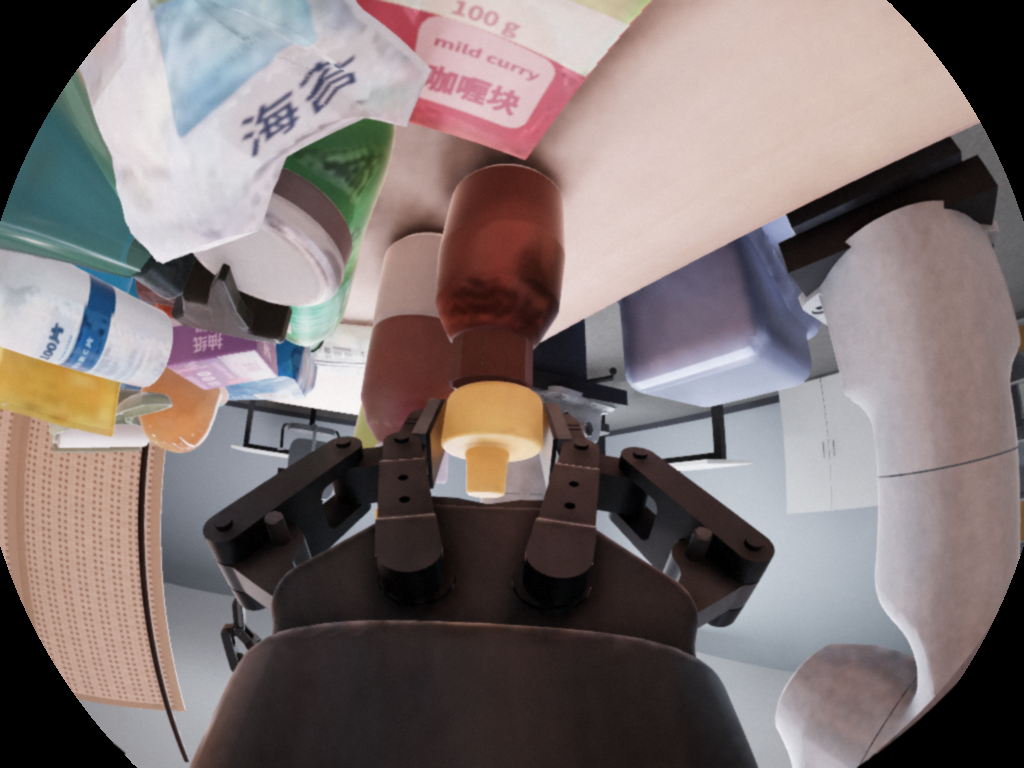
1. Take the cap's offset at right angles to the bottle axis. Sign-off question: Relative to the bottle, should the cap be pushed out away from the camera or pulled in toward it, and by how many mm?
In toward the camera, 3 mm
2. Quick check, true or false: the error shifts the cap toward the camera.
False
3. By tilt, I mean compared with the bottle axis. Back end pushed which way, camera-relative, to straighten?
Away from the camera.
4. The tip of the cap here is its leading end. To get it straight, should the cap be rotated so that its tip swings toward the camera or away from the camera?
Toward the camera
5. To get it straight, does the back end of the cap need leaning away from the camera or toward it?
Away from the camera
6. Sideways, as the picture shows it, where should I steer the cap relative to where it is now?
Further left
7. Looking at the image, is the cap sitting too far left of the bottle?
No
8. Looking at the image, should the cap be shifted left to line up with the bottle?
Yes
